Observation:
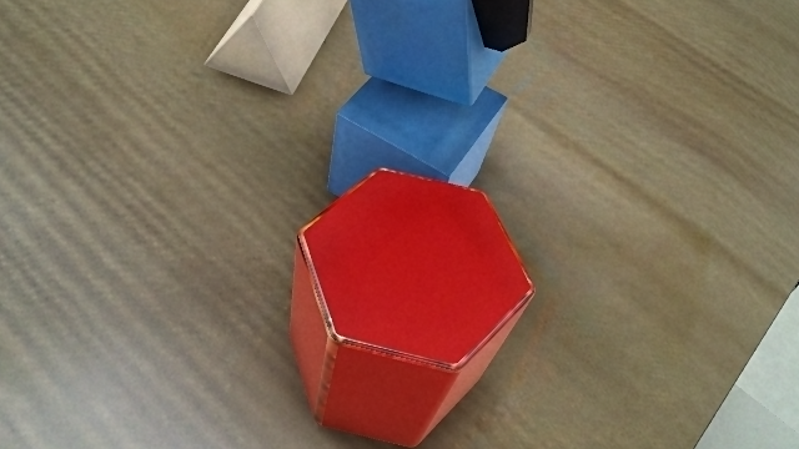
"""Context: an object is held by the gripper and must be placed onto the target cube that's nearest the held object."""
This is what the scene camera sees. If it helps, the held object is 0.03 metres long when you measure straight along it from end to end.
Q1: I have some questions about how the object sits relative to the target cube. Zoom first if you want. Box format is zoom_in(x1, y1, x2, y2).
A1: zoom_in(240, 0, 540, 300)
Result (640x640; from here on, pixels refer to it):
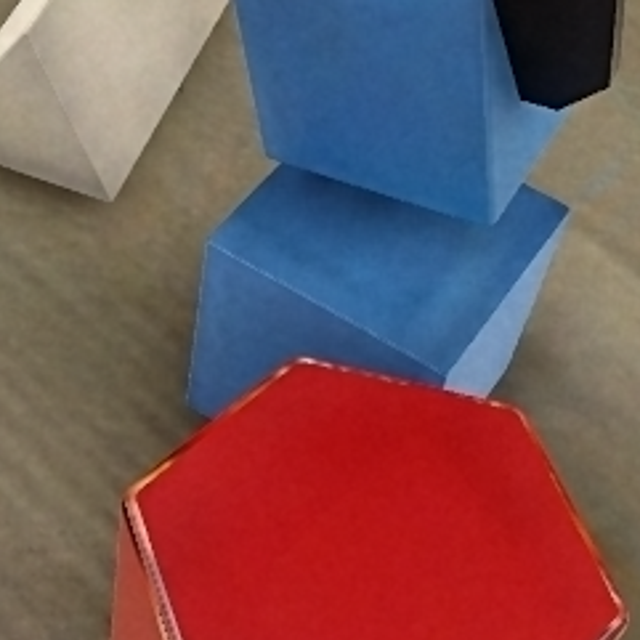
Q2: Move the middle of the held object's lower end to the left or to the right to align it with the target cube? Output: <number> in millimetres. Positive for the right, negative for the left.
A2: -1
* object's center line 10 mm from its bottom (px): x=430, y=30
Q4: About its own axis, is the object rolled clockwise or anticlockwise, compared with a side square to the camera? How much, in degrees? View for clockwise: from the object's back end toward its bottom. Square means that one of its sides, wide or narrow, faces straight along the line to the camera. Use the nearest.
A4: clockwise, 30 degrees
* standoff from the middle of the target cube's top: 8 mm
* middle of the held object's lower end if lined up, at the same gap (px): x=409, y=170
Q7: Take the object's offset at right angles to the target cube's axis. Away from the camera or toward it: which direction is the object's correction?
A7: Toward the camera.
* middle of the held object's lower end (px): x=436, y=106
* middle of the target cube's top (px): x=395, y=222
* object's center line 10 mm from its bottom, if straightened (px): x=456, y=31
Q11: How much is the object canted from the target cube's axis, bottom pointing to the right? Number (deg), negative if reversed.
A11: 15
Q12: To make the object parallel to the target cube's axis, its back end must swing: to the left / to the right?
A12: right
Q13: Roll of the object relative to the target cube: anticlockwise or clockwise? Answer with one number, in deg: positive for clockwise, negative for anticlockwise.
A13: -1
